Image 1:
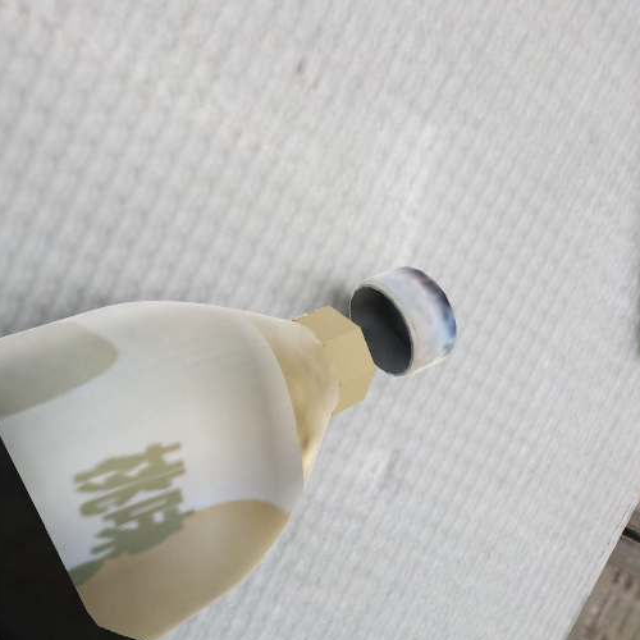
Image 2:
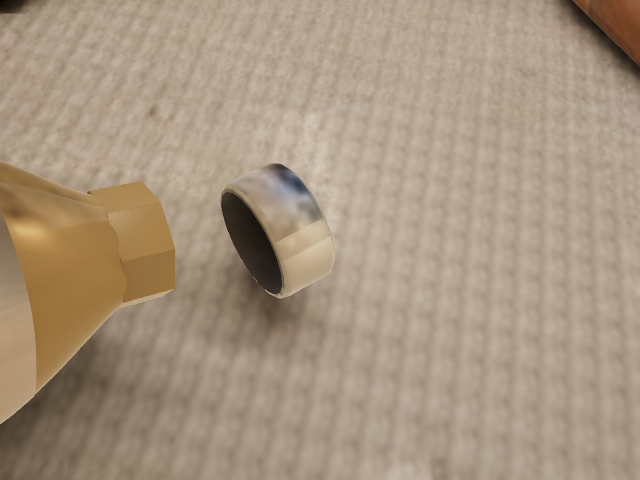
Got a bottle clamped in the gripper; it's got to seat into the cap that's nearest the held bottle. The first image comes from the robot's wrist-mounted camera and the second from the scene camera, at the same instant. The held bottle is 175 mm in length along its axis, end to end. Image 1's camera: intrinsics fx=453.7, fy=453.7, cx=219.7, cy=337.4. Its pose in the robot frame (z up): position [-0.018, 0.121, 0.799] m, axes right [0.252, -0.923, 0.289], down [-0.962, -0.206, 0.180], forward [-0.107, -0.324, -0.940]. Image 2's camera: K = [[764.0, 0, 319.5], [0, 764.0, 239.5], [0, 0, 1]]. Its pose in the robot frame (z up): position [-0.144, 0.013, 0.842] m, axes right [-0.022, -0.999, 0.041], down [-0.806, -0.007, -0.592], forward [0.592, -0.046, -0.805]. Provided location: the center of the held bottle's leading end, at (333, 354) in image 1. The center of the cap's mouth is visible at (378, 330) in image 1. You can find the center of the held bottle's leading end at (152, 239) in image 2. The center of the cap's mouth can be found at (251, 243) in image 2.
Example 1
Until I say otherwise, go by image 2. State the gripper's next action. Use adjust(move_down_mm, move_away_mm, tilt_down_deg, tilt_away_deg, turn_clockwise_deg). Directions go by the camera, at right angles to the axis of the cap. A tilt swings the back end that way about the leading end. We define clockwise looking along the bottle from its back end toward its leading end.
adjust(12.6, 9.6, 12, 9, 0)
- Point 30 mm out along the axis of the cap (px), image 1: (301, 363)
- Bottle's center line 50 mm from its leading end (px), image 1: (185, 422)
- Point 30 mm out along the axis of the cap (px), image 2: (153, 293)
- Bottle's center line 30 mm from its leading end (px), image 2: (30, 268)
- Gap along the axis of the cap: 25.7 mm
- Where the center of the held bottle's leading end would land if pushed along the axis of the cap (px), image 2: (239, 197)
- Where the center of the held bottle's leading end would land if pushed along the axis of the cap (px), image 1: (405, 323)

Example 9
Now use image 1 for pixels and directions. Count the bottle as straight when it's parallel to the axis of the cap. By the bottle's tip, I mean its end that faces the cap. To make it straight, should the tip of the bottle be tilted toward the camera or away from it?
The tip should be tilted 15° toward the camera.

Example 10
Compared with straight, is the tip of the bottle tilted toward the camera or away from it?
The tip is tilted 15° away from the camera.
